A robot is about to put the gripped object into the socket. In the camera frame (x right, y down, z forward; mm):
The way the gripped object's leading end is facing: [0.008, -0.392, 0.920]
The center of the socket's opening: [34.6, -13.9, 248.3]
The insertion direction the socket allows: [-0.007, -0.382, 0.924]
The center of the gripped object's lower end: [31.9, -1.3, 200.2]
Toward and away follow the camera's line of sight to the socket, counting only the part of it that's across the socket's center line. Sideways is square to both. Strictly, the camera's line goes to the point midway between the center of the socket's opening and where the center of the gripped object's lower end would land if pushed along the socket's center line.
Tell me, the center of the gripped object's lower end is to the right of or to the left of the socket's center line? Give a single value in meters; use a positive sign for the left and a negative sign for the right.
0.0001
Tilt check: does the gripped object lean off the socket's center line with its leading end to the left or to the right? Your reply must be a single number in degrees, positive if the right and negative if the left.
1.0
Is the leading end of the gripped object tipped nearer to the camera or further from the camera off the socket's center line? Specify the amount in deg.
nearer, 0.3°
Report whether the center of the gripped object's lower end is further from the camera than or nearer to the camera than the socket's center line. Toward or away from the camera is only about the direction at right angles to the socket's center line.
nearer
